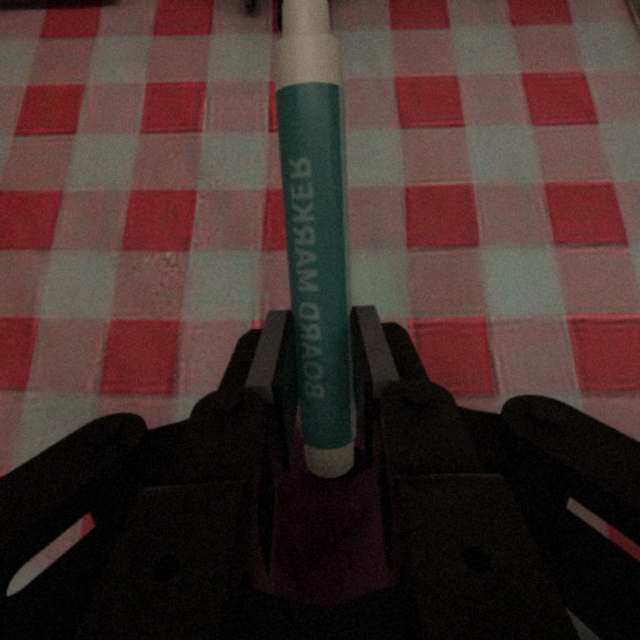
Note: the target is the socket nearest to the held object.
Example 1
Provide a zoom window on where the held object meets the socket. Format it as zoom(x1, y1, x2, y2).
zoom(200, 260, 500, 560)
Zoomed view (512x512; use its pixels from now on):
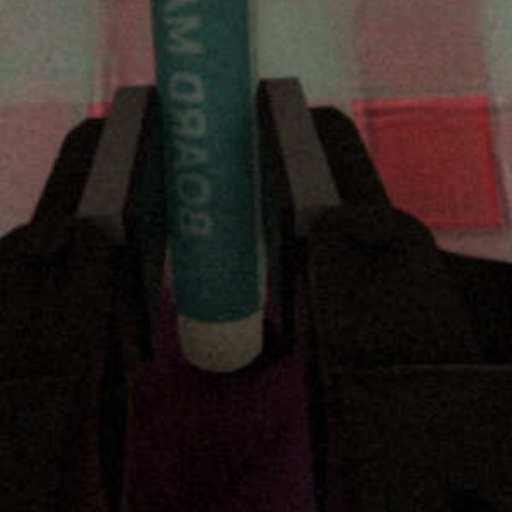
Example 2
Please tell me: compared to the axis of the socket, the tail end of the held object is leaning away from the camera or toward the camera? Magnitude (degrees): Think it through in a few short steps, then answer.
Leading end at [221, 349]
50 mm back along its center line: [206, 59]
If it were straight, that would be at [207, 57]
The difference has a component of 1.1 px toward the camera
At about 1.08 px/mm, that's 1.1 / 1.08 = 1.0 mm
Its tail end leans asin(1.0 / 50) = 1° that way, so its leading end points away from the camera
So: Toward, 1°
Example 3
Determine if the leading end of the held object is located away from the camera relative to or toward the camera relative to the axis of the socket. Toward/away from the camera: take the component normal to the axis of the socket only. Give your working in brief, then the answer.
Leading end at [221, 349], socket at [237, 342]
Gap along the axis ≈ 2.0 mm
Pushed straight in, it lands at [222, 359]
Its miss has a component of 16.4 px toward the camera
Scale that way ≈ 3.38 px/mm
Offset = 16.4 / 3.38 = 4.9 mm
So: Toward
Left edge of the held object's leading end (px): [180, 350]
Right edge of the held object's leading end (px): [263, 347]
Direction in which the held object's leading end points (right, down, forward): [0.05, 0.97, 0.25]
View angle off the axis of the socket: 57°
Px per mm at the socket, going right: 5.7
